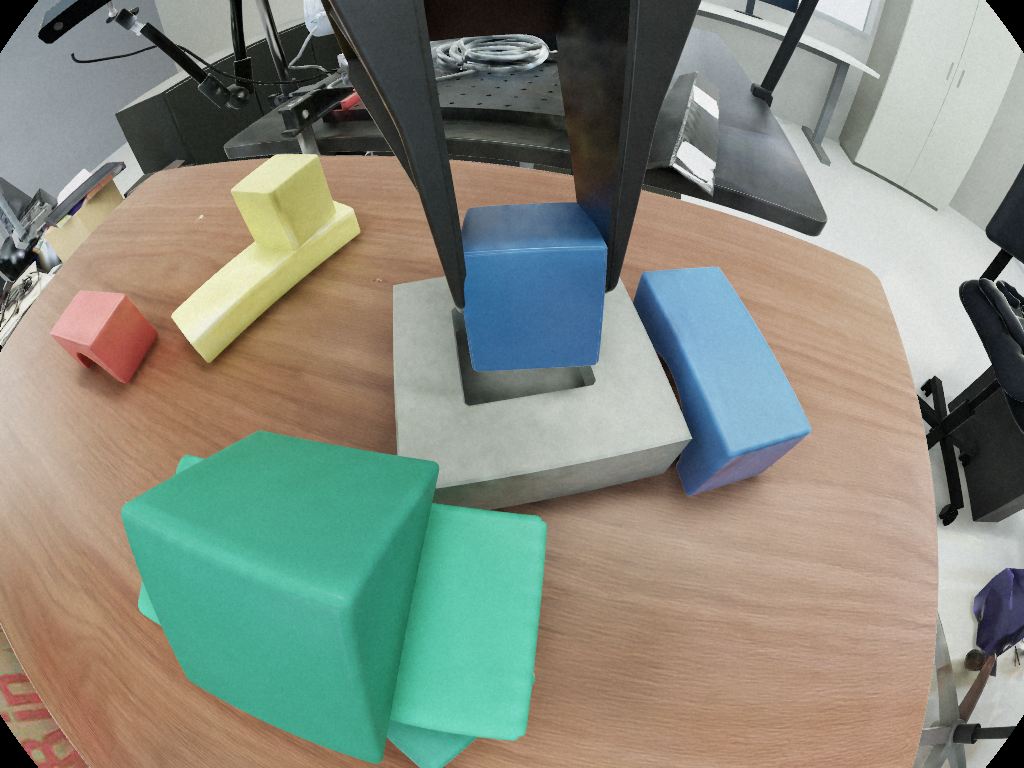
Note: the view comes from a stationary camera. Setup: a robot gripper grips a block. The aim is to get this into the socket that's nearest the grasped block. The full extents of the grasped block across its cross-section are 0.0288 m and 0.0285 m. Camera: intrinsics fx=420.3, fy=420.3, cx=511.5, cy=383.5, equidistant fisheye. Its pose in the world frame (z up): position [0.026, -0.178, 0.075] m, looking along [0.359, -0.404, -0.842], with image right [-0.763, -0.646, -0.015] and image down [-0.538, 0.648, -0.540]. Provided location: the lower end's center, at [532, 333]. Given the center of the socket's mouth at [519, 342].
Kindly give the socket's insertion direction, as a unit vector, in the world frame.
[0.00, 0.00, -1.00]

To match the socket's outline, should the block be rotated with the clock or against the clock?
against

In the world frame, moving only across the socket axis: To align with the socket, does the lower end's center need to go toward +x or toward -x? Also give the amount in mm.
3.5 mm +x

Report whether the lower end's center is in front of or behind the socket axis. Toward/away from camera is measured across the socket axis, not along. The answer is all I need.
in front

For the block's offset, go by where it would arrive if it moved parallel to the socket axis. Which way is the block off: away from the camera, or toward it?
toward

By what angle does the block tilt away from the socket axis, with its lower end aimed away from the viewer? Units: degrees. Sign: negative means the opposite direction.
-15

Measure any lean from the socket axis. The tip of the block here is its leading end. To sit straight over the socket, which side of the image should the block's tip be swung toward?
Left

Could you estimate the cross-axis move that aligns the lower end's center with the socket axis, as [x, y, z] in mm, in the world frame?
[3.5, 1.1, 0.0]

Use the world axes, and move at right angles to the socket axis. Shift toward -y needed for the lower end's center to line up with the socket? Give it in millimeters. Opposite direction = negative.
-1.1

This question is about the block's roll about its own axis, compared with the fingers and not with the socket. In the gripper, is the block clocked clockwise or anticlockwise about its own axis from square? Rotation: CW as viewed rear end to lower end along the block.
clockwise

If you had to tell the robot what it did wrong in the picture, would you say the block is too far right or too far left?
I'd say it's too far right.

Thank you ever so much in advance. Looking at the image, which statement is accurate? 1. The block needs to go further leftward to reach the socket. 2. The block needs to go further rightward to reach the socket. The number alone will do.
1

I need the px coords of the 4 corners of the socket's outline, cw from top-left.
[450, 307], [564, 291], [597, 384], [464, 406]

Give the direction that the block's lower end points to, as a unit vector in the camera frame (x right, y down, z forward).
[0.06, 0.74, 0.67]

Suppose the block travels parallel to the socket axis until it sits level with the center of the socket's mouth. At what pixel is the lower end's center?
[532, 347]

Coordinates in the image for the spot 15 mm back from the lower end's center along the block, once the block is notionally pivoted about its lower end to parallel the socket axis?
[534, 290]
